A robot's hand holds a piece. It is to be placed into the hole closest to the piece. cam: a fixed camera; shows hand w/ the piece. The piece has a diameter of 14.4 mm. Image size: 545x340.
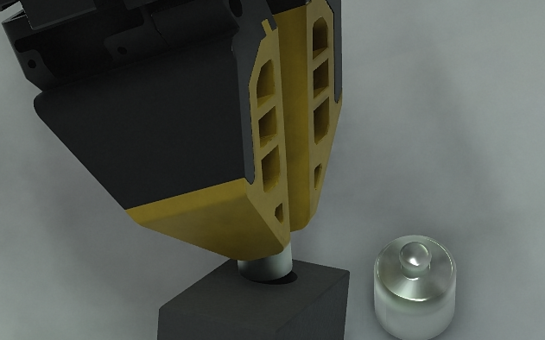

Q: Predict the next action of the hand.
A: Tilt the piece's back end 9° right and 5° away from the camera, pivoting on its leading end. Move the piece 1.1 mm right and 2.6 mm away from the camera. Then push it straight in.

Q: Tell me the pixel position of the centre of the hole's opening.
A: (269, 274)

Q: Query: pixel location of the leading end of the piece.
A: (265, 270)

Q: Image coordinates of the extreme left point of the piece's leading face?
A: (238, 272)

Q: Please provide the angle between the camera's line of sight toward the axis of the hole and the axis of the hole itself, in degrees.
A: 71

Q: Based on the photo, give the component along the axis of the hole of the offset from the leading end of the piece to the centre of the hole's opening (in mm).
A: 2.0

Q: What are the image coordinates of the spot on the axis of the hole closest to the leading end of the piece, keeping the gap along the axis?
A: (270, 267)

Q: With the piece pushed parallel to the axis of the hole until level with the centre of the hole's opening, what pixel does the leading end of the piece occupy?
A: (265, 277)
